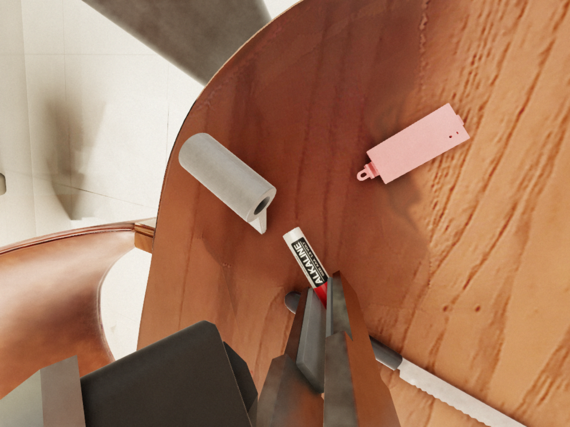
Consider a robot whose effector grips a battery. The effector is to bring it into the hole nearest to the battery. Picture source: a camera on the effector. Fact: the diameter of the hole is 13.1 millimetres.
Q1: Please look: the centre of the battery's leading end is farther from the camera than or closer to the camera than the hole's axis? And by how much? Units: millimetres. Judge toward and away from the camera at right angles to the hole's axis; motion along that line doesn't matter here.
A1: Farther, 2.9 mm
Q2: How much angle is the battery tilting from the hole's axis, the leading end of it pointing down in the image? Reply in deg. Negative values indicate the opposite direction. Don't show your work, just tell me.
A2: -19
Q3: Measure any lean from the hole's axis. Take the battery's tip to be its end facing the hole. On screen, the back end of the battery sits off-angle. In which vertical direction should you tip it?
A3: Up
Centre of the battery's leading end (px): (290, 231)
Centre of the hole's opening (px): (262, 205)
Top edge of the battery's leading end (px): (298, 226)
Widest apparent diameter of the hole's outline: 24 px
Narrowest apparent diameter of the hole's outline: 6 px
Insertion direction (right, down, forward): [-0.76, -0.63, 0.15]
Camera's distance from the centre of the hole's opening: 10.9 cm
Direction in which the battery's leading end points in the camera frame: [-0.51, -0.85, 0.15]
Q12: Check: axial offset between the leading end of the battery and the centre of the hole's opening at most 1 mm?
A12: No
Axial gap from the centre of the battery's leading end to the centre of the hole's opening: 20.5 mm
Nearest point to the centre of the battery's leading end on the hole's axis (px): (291, 229)
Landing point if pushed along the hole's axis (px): (262, 207)
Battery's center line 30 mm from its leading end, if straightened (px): (334, 268)
